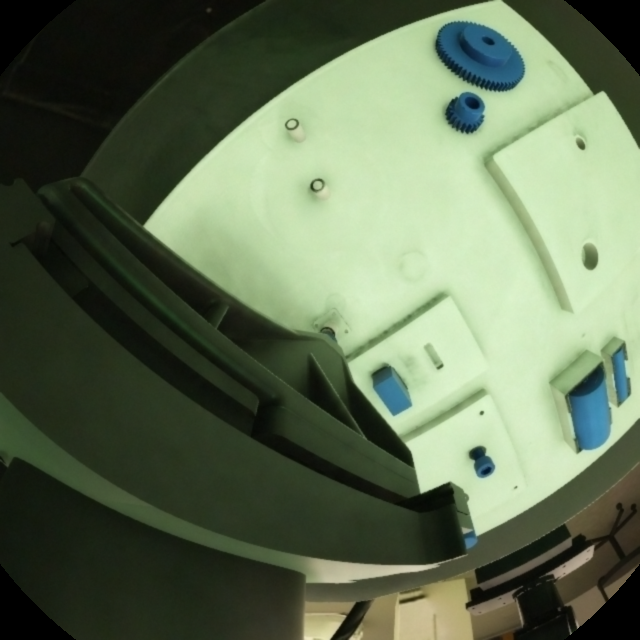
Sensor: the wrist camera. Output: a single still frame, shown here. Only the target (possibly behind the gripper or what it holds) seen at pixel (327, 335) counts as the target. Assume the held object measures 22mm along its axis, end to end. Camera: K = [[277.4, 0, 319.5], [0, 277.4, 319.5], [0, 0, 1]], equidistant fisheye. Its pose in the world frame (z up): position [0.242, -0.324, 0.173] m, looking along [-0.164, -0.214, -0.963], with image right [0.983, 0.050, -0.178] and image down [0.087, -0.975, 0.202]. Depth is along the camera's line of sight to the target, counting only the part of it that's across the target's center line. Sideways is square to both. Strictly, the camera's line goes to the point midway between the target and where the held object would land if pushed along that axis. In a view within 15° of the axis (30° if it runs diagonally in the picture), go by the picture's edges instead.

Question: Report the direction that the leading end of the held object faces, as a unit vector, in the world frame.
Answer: [0.06, 0.08, -0.99]

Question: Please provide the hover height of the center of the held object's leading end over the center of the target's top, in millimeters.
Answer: 2.7

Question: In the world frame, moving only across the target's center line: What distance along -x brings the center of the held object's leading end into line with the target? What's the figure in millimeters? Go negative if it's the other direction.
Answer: -0.8

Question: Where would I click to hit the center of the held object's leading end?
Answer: (324, 344)

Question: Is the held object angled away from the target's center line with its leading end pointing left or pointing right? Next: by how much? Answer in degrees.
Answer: Unclear from this view: probably between 11.0° left and 18.0° right. I'd look again from closer, or from another side.

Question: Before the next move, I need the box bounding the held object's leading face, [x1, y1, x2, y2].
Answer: [310, 331, 338, 357]

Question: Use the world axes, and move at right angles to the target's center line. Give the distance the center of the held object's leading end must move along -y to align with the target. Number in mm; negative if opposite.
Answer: -4.2

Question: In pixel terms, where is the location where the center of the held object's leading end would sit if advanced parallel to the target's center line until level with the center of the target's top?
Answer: (325, 342)

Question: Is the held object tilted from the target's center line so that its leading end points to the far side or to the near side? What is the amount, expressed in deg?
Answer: Can't tell exactly from this view: somewhere between 23.0° to the near side and 6.0° to the far side. I'd look again from closer, or from another side.

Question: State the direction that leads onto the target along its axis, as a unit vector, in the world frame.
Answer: [0.00, 0.00, -1.00]

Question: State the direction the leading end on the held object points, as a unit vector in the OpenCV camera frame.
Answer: [0.24, -0.28, 0.93]

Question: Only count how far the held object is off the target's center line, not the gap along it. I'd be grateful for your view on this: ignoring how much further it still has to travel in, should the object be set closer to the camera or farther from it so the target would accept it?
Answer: closer

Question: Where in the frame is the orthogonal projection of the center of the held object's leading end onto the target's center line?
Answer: (326, 336)
